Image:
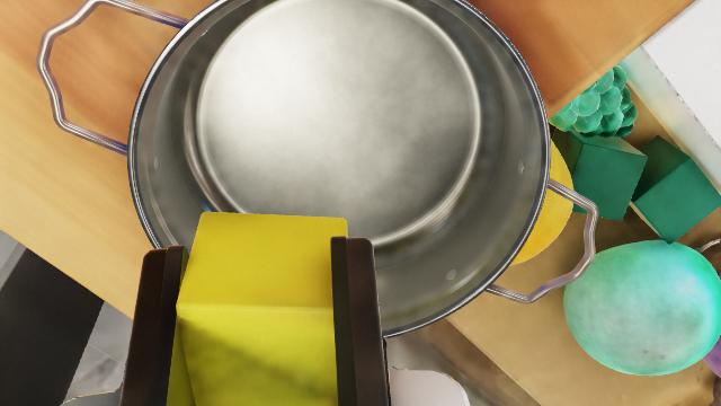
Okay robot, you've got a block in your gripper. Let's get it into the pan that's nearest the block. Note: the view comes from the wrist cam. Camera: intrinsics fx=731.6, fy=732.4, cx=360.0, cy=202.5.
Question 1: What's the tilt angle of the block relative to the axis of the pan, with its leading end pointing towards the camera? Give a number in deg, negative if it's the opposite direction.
1.0

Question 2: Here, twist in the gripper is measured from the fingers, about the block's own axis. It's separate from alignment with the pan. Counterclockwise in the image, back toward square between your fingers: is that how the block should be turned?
Yes

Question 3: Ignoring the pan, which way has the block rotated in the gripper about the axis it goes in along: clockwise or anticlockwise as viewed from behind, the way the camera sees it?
clockwise

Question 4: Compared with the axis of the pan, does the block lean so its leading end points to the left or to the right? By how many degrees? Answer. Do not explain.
right, 0.3 degrees

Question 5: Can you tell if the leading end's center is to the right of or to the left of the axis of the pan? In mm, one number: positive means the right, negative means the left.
-14.5

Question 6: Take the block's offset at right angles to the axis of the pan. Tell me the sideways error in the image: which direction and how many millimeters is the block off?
Left, 14.5 mm

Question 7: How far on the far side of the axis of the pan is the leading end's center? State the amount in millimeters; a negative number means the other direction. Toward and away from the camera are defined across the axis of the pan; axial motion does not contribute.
7.2

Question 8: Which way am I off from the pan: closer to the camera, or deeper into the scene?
Deeper into the scene.
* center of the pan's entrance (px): [341, 181]
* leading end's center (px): [273, 277]
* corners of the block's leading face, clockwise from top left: [201, 209], [347, 216], [337, 336], [205, 332]
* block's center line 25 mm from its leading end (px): [264, 361]
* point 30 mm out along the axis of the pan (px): [345, 251]
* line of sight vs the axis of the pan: 27.8 degrees
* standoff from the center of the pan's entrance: 29.3 mm
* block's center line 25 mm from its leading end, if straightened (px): [265, 359]
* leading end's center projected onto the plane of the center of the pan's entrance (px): [280, 206]
